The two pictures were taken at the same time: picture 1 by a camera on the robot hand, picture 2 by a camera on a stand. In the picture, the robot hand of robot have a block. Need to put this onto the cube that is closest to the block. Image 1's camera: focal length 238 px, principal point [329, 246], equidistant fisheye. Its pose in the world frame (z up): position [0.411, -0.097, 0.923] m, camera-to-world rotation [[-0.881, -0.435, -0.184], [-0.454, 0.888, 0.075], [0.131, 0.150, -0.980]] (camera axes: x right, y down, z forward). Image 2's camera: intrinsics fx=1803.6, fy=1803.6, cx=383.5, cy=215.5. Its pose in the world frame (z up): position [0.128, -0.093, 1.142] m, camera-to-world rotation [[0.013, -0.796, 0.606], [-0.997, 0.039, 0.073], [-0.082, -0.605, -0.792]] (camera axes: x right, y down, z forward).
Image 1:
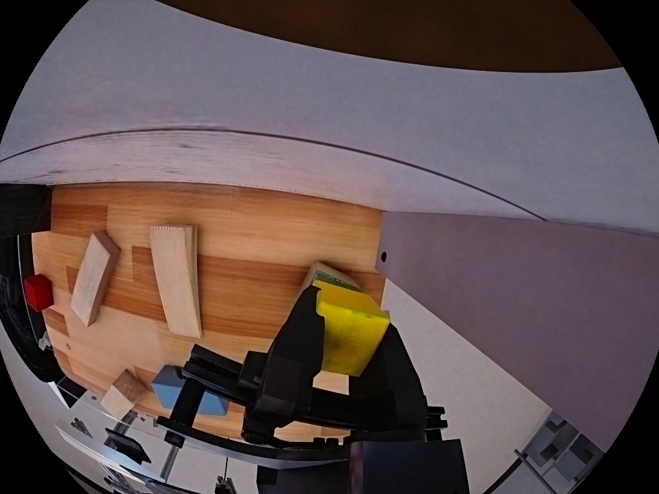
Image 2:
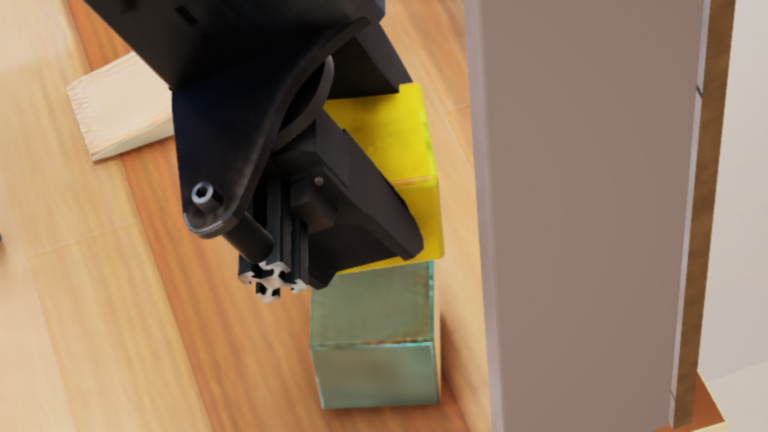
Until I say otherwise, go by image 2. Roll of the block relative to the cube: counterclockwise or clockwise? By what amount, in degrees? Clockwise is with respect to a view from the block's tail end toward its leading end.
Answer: counterclockwise, 8 deg
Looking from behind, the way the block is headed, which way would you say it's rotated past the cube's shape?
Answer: Counterclockwise.
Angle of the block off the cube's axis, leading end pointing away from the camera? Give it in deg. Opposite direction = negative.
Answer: 0
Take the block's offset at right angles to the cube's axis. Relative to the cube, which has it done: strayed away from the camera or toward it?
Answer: away
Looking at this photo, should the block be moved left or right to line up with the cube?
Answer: It should be moved left.
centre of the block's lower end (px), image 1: [333, 314]
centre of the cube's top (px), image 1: [329, 302]
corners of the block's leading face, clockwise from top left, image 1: [314, 278], [370, 294], [349, 344], [295, 331]
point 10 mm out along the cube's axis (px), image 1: [331, 309]
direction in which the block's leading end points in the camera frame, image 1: [-0.13, -0.15, 0.98]
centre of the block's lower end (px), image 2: [374, 219]
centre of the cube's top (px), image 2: [371, 291]
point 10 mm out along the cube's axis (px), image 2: [368, 266]
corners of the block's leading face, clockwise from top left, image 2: [304, 179], [428, 161], [446, 260], [317, 280]
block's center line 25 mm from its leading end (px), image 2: [364, 149]
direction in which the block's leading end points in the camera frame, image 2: [0.08, 0.60, 0.79]
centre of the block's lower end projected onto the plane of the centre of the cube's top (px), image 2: [382, 280]
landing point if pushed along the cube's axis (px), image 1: [327, 296]
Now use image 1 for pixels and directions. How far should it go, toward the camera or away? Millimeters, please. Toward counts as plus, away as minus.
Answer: -3.9 mm
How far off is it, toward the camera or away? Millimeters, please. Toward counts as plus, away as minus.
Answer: +3.9 mm
